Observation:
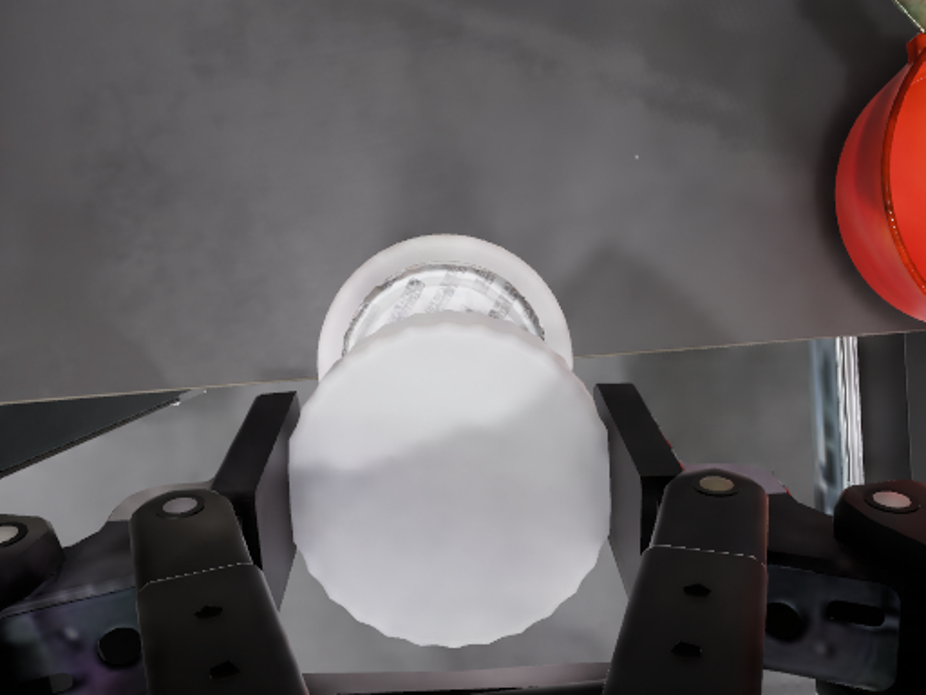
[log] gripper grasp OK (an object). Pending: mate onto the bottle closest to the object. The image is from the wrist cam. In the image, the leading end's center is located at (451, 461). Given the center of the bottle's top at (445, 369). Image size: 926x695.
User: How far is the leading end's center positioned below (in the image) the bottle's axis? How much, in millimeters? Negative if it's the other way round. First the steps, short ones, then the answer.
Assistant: Leading end at (451, 461), bottle at (445, 369)
Gap along the axis ≈ 23.4 mm
Pushed straight on, it lands at (450, 441)
Its miss has a component of 72.0 px down in the image
Scale that way ≈ 5.19 px/mm
Offset = 72.0 / 5.19 = 13.9 mm
Final answer: 13.9
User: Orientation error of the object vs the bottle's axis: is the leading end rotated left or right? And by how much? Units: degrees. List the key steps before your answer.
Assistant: Leading end at (451, 461)
10 mm back along its center line: (450, 474)
If it were straight, that would be at (451, 471)
The difference has a component of 1.3 px left
At about 6.31 px/mm, that's 1.3 / 6.31 = 0.2 mm
Its back end leans asin(0.2 / 10) = 1° that way, so its leading end points right
Final answer: 1° right
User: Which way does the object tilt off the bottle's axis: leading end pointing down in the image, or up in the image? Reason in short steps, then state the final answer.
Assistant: Leading end at (451, 461)
10 mm back along its center line: (450, 474)
If it were straight, that would be at (451, 471)
The difference has a component of 3.1 px down in the image
At about 6.26 px/mm, that's 3.1 / 6.26 = 0.5 mm
Its back end leans asin(0.5 / 10) = 3° that way, so its leading end points up in the image
Final answer: up
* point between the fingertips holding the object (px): (449, 438)
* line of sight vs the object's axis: 12°
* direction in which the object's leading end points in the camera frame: [0.00, -0.10, 1.00]
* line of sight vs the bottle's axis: 4°
